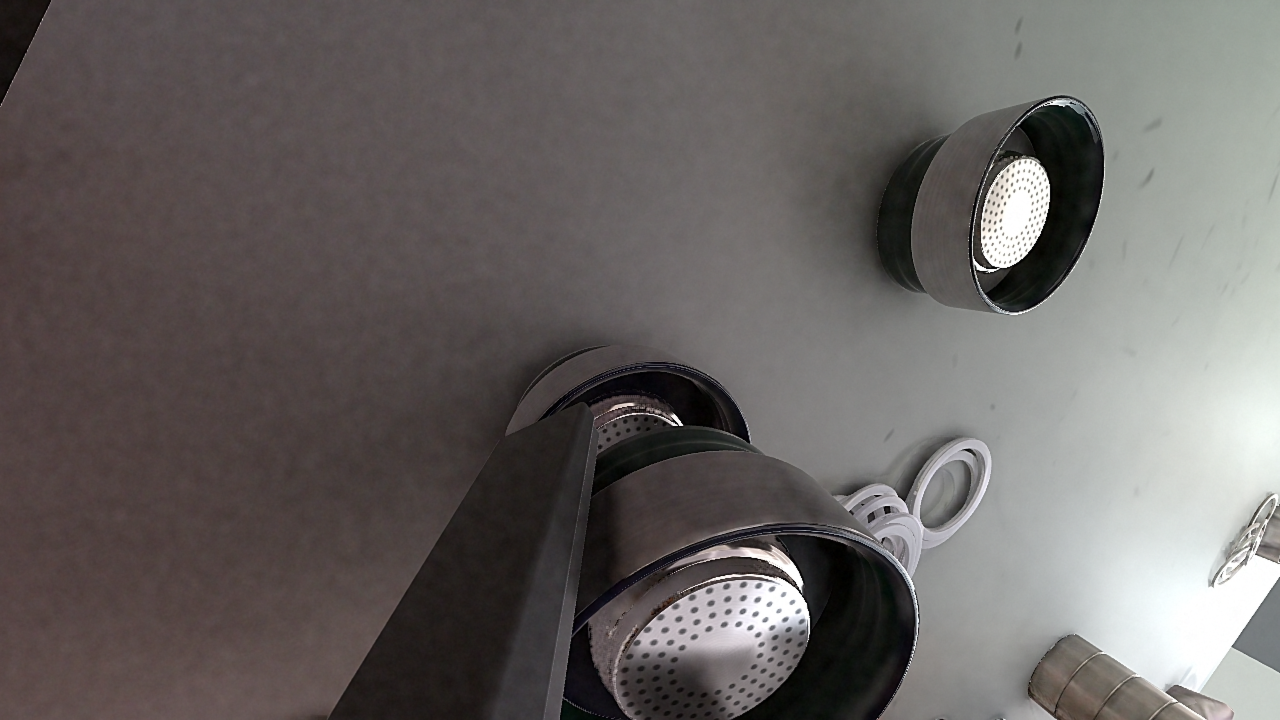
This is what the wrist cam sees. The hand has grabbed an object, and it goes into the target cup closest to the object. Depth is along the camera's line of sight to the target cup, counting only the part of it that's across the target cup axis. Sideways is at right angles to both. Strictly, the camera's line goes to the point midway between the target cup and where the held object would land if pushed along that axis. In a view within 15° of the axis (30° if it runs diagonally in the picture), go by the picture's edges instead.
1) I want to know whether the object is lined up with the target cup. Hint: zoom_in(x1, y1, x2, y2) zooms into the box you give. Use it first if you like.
zoom_in(310, 90, 940, 720)
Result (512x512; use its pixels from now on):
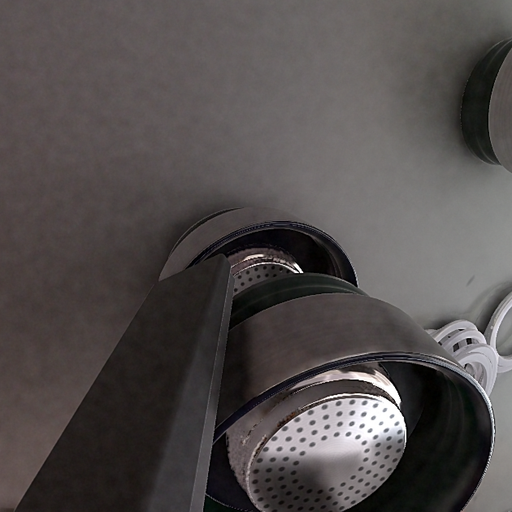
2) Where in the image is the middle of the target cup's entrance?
(269, 324)
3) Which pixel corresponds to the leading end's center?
(290, 362)
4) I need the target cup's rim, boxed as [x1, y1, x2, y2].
[164, 226, 355, 411]
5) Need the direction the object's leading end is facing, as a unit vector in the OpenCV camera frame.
[-0.22, -0.32, 0.92]
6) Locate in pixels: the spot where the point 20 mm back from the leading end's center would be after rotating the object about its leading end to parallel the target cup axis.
(325, 415)
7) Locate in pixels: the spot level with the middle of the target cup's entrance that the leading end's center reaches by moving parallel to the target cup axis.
(275, 339)
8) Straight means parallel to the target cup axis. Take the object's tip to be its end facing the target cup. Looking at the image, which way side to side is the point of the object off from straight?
Right
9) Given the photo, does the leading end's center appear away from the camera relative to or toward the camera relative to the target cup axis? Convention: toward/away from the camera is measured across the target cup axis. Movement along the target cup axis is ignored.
away
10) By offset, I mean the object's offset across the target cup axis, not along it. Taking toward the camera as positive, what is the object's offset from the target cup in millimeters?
-6 mm
